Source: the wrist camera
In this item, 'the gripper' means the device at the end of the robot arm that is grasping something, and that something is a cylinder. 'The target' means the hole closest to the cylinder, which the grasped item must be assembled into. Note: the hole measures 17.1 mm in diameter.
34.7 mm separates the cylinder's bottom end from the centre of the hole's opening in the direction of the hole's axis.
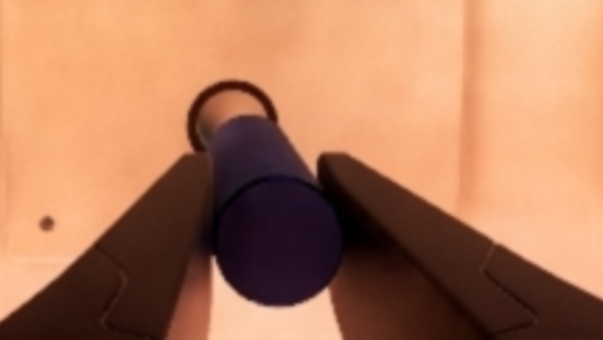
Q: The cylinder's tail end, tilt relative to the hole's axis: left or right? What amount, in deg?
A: 0°
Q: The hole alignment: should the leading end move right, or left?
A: Left
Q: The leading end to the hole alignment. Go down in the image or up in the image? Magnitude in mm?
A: 2.7 mm down
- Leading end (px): [249, 156]
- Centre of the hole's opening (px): [232, 125]
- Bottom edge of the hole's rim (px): [232, 160]
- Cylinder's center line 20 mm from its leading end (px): [258, 183]
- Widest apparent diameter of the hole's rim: 72 px
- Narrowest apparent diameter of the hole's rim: 70 px
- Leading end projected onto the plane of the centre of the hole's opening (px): [239, 114]
